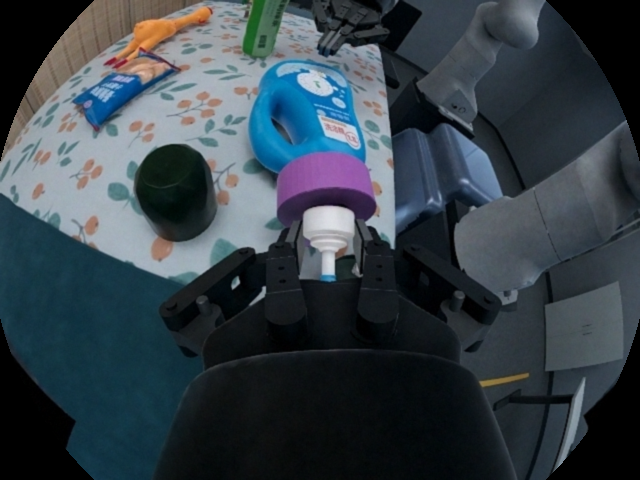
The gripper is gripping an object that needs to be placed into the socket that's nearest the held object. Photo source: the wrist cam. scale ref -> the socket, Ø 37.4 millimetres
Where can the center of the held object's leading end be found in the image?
(328, 214)
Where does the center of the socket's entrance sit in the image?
(327, 215)
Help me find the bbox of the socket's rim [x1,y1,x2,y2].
[301, 202, 352, 225]
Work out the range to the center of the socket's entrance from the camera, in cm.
16.8 cm
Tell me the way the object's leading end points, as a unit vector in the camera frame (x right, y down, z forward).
[0.02, -0.97, 0.23]
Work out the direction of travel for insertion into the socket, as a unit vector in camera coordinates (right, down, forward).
[-0.08, -0.94, 0.34]
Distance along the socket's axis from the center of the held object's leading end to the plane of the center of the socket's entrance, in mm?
4 mm
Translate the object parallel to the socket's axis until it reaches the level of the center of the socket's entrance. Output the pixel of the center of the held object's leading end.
(328, 209)
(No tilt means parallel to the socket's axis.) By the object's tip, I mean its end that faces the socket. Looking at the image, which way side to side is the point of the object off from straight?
Right
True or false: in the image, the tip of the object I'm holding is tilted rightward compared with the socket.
True
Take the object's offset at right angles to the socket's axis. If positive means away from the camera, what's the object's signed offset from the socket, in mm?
-9 mm
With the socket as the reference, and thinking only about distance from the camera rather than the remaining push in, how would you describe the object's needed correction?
Further from the camera
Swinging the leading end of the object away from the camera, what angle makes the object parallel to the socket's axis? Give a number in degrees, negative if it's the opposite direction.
6
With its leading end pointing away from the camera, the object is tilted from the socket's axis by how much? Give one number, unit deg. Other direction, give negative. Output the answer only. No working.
-6
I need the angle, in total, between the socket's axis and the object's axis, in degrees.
9°
